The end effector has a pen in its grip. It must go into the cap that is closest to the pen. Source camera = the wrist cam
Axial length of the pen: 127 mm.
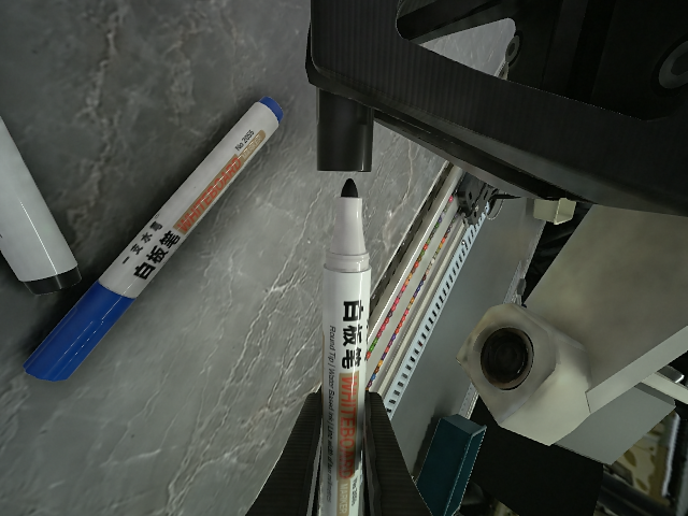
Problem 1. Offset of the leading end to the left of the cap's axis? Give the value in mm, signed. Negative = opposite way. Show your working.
Leading end at (350, 178), cap at (344, 171)
Gap along the axis ≈ 1.6 mm
Pushed straight in, it lands at (350, 171)
Its miss has a component of 6.2 px to the right
Scale that way ≈ 3.87 px/mm
Offset = 6.2 / 3.87 = 1.6 mm
=> -1.6
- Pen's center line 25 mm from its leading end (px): (347, 270)
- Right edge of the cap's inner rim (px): (367, 171)
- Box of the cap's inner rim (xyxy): [320, 170, 367, 171]
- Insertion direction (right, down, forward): [0.02, -0.95, -0.32]
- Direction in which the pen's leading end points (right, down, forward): [0.03, -0.97, -0.25]
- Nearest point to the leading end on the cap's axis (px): (343, 178)
